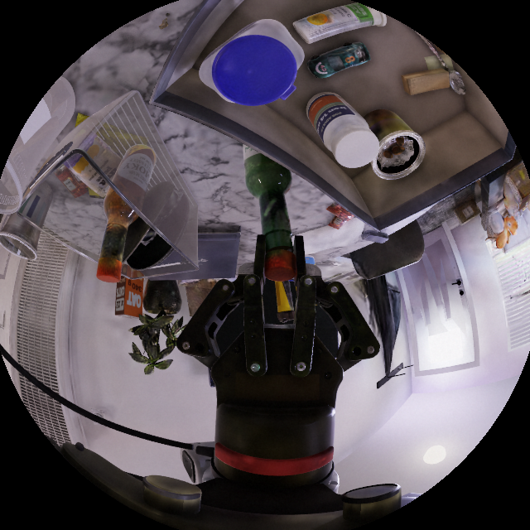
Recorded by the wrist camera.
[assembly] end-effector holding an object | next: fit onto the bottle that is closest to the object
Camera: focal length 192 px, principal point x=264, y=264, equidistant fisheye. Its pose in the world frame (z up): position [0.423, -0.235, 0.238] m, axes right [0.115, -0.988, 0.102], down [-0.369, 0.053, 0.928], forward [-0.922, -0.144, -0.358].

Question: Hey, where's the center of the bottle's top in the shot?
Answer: x=279, y=252

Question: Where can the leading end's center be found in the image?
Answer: x=280, y=258

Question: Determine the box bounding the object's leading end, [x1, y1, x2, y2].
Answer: [264, 249, 295, 266]

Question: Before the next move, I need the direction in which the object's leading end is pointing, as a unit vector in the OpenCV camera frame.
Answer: [0.04, -0.87, 0.50]

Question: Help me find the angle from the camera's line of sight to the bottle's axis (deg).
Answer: 66°

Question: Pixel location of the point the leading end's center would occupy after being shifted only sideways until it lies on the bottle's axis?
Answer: x=280, y=256

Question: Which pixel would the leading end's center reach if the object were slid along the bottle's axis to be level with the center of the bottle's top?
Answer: x=279, y=253

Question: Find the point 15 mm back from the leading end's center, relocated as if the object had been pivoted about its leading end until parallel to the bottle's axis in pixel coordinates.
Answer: x=282, y=275

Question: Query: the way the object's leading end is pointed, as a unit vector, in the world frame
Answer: [-0.13, -0.15, -0.98]

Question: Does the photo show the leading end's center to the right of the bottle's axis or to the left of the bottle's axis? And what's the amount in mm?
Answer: Left, 0.5 mm

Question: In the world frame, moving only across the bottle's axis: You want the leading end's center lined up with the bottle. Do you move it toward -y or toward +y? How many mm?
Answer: +y, 0.1 mm

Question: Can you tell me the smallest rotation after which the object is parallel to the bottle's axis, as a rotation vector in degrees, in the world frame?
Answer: [9, -8, 0]

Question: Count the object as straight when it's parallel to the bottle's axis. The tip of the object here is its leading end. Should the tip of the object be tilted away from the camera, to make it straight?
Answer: No

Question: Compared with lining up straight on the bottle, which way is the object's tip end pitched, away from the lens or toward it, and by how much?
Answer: Away from the lens, 10°

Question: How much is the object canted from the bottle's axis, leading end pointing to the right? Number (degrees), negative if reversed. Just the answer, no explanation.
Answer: +7
